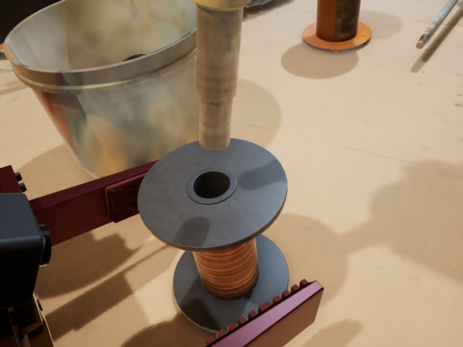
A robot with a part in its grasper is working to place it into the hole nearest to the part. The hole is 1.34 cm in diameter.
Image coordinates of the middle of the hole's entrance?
[211, 184]
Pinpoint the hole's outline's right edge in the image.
[229, 180]
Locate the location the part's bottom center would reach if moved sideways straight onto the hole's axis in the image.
[202, 140]
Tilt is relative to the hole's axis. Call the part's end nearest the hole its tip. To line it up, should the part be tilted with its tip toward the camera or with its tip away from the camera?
Tilt it 3.4° with its tip away from the camera.
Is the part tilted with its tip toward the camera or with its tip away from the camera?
It's tilted 3.4° with its tip toward the camera.
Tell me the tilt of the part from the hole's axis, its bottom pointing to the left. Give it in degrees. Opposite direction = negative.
10.6
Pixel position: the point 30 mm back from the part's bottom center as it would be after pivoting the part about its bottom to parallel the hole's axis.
[198, 60]
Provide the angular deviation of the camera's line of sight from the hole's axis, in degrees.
44.9°
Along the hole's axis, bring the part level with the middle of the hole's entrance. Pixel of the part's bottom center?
[222, 187]
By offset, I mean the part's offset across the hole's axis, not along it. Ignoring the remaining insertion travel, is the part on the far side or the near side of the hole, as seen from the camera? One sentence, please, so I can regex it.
It is on the near side.
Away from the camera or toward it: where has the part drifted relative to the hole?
Toward it
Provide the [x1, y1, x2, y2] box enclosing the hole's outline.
[192, 171, 229, 198]
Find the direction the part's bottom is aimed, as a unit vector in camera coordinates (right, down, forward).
[-0.06, 0.77, 0.63]
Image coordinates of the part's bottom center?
[214, 144]
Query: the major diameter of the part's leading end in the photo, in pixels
30 px
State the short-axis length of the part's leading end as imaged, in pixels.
17 px
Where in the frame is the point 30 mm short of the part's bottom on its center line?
[218, 55]
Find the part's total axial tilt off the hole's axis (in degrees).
11.1°
